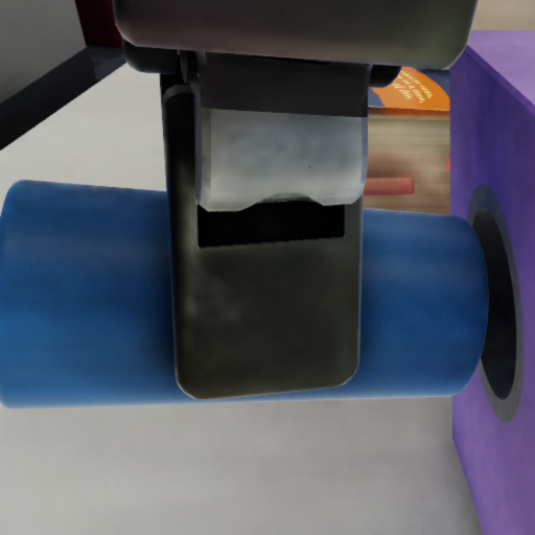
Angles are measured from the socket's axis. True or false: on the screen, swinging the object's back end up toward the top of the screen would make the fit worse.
True

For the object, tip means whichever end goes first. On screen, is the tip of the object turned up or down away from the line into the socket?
down

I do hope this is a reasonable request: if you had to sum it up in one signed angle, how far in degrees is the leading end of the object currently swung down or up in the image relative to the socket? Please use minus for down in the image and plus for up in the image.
-7°

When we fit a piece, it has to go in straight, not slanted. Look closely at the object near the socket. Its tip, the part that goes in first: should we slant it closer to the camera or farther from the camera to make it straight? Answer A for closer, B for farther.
A

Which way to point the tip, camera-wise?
Toward the camera.

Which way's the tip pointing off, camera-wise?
Away from the camera.
